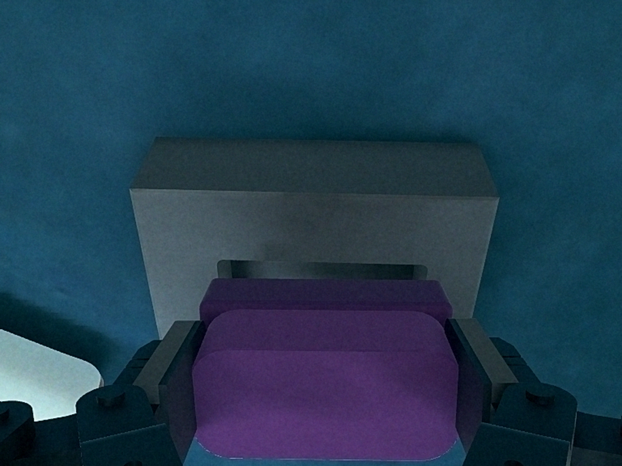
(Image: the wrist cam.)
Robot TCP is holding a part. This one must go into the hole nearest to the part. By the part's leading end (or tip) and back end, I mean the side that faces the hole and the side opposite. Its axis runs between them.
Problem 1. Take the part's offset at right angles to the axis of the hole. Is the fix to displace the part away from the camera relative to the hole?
Yes

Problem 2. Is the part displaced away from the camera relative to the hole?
No

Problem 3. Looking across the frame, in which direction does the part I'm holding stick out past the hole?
To the right.

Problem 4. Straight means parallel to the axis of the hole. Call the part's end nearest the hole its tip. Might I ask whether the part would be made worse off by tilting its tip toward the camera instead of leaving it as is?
No

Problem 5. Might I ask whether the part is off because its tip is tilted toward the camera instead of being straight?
No
